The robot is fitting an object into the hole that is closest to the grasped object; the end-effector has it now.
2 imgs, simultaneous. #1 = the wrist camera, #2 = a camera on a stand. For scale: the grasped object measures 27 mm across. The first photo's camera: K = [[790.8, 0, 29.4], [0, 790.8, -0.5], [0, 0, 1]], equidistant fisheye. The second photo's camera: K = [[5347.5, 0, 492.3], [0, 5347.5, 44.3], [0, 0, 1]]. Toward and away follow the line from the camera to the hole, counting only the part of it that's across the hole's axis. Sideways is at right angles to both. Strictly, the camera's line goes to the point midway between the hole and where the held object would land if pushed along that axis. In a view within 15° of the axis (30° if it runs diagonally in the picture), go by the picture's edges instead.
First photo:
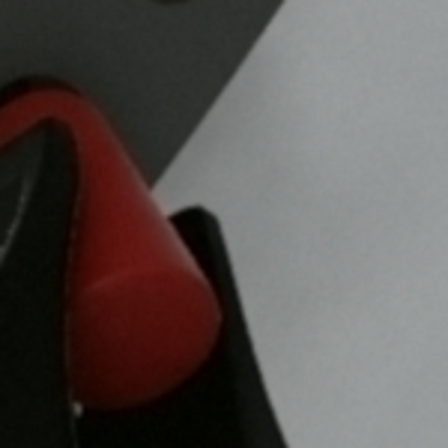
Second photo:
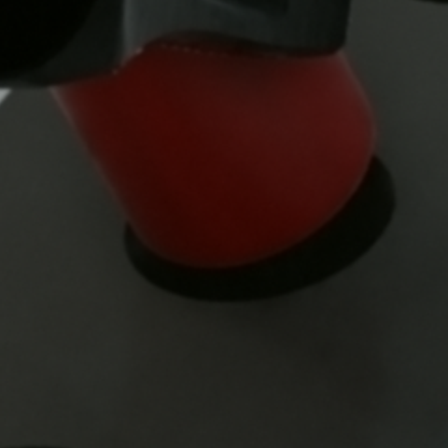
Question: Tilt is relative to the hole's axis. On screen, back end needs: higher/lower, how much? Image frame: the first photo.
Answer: Higher, 13°

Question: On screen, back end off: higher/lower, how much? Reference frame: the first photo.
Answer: Lower, 13°

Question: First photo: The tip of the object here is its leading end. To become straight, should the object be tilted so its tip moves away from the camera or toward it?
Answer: It should be tilted so its tip moves toward the camera.

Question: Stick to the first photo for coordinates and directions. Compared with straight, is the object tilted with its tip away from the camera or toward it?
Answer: It's tilted with its tip away from the camera.

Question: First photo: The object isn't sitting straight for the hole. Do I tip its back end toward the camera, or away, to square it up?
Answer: Away
